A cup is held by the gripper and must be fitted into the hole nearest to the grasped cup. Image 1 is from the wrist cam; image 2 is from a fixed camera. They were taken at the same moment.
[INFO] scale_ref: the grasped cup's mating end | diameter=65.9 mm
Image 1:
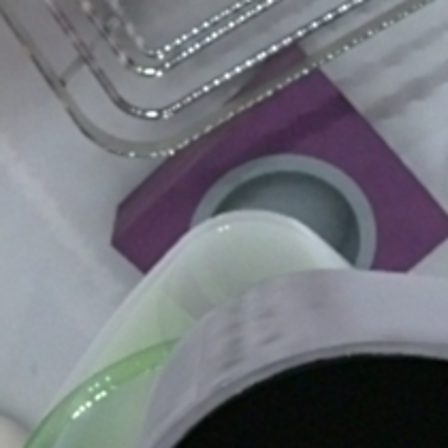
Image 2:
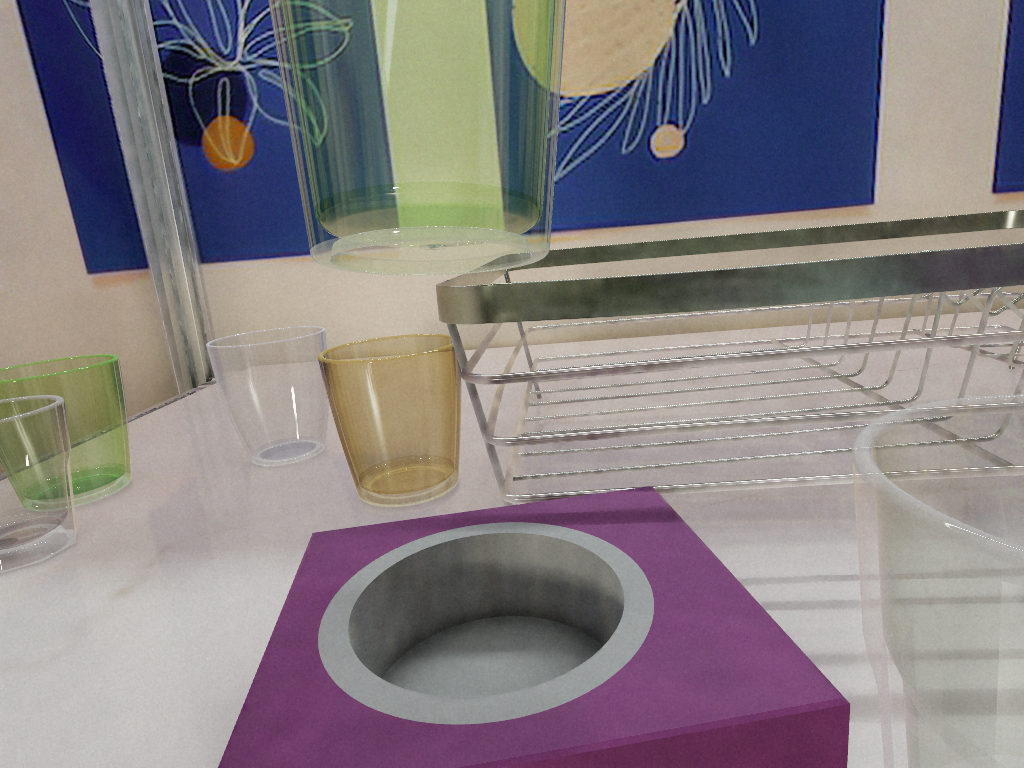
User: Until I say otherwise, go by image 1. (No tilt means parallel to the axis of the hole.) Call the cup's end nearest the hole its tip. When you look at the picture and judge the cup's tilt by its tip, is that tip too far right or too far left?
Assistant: The tip is too far right.
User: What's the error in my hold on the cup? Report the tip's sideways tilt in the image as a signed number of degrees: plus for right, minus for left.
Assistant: 2°
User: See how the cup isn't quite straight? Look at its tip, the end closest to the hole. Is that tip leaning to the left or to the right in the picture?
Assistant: Right
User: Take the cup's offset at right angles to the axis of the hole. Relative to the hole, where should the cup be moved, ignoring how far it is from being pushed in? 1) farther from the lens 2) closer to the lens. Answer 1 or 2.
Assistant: 1
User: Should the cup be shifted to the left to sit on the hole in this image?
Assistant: No
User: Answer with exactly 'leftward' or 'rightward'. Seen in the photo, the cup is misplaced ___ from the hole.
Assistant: leftward
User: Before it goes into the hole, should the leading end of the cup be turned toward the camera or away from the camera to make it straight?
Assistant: toward
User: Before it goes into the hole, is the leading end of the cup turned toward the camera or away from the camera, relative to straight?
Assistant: away
